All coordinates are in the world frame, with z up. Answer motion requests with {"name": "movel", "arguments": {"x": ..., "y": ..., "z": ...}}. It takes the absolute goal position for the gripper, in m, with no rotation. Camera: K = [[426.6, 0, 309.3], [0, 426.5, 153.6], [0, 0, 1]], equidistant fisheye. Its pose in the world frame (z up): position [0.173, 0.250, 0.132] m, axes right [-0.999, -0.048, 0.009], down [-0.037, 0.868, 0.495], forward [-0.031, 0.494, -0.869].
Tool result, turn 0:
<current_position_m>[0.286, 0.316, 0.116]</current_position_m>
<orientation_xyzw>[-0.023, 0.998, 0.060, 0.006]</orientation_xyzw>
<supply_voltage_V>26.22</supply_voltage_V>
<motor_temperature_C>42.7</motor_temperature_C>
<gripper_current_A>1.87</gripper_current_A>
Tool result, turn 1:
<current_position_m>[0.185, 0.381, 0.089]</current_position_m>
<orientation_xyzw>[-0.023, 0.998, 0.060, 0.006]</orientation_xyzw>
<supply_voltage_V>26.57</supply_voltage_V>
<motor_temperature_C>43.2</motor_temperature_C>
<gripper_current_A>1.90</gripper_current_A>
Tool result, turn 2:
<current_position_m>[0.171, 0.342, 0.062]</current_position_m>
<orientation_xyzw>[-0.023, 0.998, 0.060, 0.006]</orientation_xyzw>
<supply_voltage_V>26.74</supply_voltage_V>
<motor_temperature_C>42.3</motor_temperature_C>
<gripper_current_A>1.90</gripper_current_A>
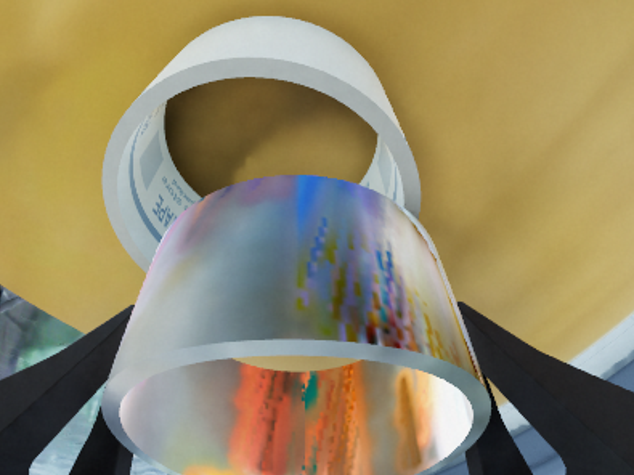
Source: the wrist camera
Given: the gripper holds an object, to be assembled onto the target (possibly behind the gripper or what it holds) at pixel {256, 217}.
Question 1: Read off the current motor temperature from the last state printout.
42.3 C

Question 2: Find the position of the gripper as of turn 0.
[0.286, 0.316, 0.116]

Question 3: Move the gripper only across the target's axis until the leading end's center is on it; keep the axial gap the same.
{"name": "movel", "arguments": {"x": 0.182, "y": 0.316, "z": 0.062}}

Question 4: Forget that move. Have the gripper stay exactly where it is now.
{"name": "movel", "arguments": {"x": 0.171, "y": 0.342, "z": 0.062}}
